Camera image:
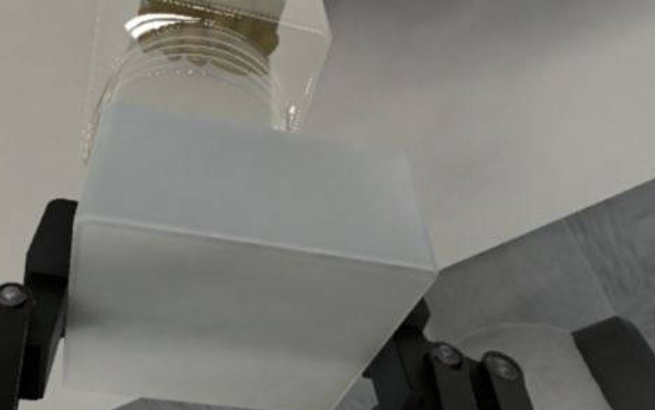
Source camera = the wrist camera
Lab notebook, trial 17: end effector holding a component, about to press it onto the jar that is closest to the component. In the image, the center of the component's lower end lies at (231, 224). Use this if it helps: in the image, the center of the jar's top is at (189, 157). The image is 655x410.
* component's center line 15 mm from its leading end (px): (229, 286)
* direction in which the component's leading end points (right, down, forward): [0.00, -0.69, 0.72]
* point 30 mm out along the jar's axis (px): (175, 248)
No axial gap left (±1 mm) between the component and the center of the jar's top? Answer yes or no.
no
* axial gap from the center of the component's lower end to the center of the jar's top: 18.8 mm
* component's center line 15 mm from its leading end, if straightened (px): (229, 277)
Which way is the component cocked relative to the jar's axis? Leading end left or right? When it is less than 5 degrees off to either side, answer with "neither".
neither
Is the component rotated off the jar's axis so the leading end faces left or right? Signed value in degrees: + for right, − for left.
-1
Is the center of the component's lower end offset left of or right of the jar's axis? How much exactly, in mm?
10.7 mm right
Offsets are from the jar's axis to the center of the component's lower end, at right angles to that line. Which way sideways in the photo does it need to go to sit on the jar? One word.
left
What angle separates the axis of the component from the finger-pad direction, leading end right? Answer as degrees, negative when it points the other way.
0
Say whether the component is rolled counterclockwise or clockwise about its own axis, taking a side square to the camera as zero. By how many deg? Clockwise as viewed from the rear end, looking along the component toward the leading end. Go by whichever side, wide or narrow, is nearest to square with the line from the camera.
11 degrees clockwise
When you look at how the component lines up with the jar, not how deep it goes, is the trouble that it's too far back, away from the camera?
Yes
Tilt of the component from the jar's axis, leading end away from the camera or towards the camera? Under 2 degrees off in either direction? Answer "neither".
towards
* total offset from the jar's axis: 11.0 mm
